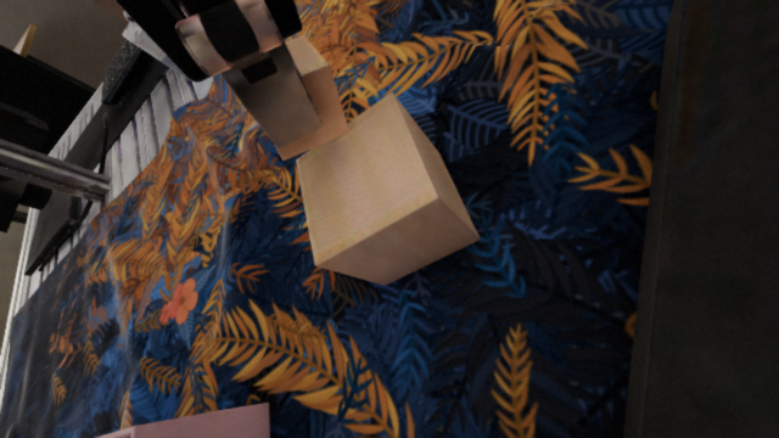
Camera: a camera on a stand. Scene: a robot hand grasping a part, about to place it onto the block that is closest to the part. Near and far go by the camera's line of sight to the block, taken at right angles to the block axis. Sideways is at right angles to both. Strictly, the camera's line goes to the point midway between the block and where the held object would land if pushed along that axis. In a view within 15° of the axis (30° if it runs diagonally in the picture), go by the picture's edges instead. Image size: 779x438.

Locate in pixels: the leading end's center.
(306, 128)
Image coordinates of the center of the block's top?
(354, 175)
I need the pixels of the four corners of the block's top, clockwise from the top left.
(294, 159), (391, 90), (439, 197), (314, 266)
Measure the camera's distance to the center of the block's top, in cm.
14.2 cm
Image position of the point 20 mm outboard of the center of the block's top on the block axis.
(324, 153)
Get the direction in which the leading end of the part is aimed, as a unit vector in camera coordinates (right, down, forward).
[0.14, 0.59, 0.80]
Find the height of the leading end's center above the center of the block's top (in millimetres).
15
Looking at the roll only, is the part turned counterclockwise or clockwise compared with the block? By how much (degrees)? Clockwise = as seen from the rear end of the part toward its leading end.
14 degrees counterclockwise
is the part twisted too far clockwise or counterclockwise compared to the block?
counterclockwise
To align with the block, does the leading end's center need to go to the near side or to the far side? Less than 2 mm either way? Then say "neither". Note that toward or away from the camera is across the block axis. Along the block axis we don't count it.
near side
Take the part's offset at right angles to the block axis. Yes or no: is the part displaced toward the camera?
No
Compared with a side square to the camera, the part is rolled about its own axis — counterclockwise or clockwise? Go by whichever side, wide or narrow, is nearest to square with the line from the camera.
counterclockwise
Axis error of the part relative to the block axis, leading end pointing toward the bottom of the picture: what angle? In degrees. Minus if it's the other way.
25
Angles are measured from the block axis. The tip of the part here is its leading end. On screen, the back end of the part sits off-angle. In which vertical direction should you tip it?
Down
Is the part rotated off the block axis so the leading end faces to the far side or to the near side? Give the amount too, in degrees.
4 degrees to the far side
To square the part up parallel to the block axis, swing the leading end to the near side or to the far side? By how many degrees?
4 degrees to the near side
